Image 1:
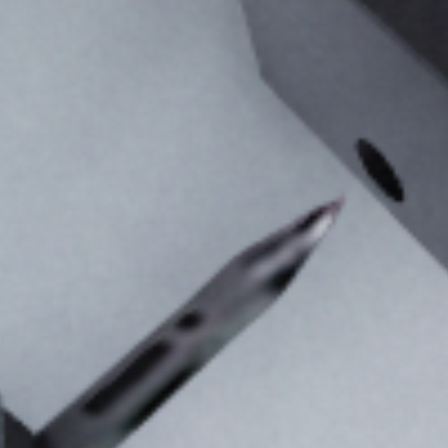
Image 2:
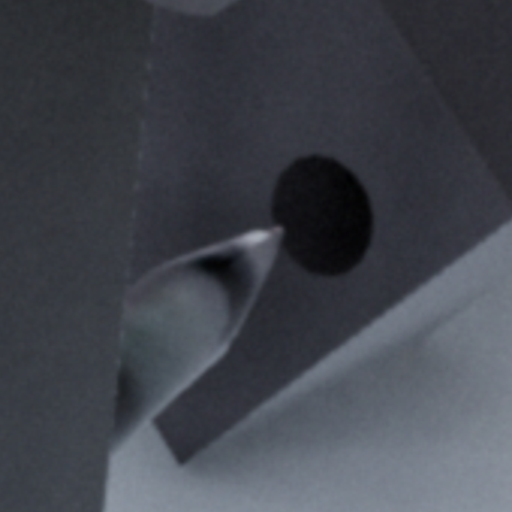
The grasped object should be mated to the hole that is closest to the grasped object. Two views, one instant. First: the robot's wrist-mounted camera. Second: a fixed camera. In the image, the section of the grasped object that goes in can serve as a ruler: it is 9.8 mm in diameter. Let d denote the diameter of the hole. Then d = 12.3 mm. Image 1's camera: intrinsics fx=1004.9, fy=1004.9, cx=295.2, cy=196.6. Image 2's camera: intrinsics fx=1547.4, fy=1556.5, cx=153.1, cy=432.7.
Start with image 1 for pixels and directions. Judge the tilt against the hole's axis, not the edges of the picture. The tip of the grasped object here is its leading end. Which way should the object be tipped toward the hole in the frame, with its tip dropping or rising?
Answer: dropping

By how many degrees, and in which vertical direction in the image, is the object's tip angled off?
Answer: 6° up

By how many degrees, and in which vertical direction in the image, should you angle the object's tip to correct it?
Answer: 6° down

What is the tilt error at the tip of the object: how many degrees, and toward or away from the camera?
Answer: 11° toward the camera

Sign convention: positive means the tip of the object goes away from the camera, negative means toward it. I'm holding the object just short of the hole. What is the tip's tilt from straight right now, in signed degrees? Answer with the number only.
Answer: -11
